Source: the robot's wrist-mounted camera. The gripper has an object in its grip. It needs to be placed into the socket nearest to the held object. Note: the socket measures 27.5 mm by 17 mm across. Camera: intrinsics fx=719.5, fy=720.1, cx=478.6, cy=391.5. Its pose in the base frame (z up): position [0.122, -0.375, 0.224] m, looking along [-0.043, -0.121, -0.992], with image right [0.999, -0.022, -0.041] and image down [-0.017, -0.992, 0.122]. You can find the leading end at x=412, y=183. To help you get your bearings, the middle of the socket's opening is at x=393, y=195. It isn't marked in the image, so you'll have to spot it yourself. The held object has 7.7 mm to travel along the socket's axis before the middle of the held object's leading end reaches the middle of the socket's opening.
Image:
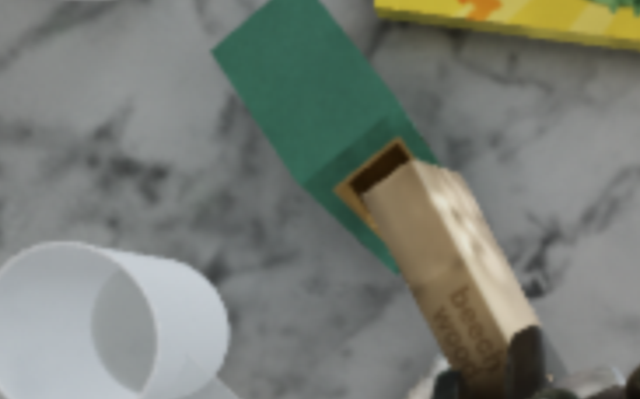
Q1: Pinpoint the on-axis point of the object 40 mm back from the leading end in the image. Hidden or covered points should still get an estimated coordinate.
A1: x=496, y=343

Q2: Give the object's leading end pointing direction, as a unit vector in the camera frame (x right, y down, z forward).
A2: [-0.46, -0.89, 0.04]

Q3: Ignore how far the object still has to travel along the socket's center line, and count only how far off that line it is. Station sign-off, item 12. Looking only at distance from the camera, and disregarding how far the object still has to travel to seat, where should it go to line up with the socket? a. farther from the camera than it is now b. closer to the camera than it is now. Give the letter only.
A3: a

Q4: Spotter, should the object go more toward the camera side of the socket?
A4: No

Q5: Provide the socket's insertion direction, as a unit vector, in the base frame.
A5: [-0.53, 0.73, -0.42]

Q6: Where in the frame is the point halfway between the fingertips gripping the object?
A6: x=507, y=385

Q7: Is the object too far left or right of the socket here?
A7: right

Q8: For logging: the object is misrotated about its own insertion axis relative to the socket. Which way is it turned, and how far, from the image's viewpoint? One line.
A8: counterclockwise 16 degrees

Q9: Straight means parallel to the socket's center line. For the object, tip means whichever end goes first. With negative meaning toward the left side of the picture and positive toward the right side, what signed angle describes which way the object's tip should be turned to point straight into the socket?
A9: -9°

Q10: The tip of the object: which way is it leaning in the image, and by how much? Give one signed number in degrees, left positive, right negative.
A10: -9°

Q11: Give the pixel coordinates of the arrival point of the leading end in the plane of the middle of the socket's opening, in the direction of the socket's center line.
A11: x=395, y=160

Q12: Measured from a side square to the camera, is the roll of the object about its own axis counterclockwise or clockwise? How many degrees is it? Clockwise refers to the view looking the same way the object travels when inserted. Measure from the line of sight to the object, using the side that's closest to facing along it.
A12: Counterclockwise, 21°

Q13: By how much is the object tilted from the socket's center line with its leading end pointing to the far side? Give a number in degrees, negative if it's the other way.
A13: -18

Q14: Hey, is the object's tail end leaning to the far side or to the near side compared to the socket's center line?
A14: Far side

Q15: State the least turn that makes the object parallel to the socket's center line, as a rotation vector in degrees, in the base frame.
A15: [-16, -7, 8]

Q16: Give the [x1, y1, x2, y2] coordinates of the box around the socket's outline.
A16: [338, 141, 441, 242]

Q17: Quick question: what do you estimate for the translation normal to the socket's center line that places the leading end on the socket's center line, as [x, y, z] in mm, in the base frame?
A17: [-2.1, -6.5, -8.5]
